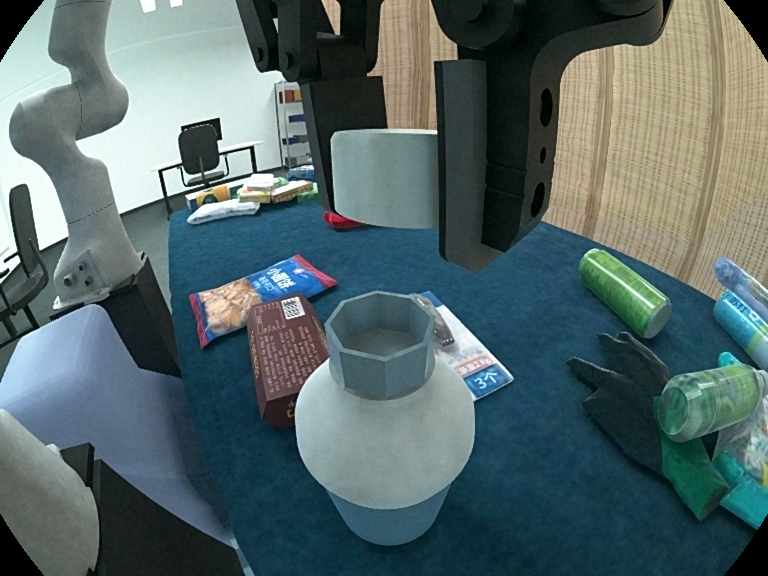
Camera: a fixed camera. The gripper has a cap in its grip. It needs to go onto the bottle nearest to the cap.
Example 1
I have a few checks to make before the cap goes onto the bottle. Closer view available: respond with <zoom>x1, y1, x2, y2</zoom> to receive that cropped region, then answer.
<zoom>240, 80, 570, 410</zoom>
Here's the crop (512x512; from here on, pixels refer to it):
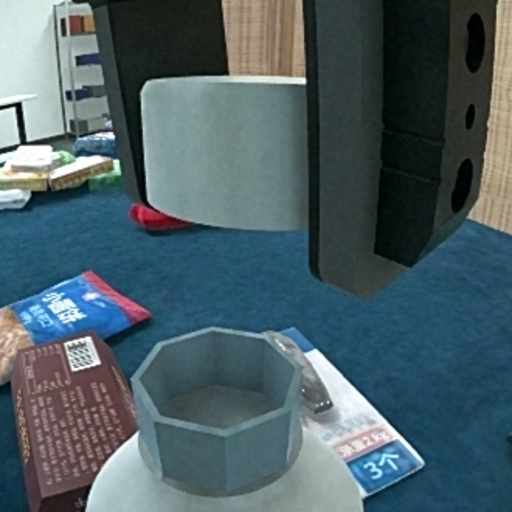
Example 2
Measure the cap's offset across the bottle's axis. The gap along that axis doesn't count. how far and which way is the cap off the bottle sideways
7.7 mm right
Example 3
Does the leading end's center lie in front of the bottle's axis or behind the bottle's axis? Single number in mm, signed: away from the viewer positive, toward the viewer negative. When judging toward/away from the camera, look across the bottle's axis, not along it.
6.5
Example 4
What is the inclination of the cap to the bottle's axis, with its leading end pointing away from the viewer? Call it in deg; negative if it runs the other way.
-1
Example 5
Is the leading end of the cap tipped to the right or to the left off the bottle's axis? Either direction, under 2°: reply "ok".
ok
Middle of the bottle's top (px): [218, 373]
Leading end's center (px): [264, 191]
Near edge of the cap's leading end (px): [271, 230]
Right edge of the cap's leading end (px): [376, 195]
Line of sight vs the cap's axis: 75°
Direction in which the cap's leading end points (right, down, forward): [0.00, 0.86, 0.52]
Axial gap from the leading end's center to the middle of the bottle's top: 30.4 mm
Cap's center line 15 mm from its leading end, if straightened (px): [264, 95]
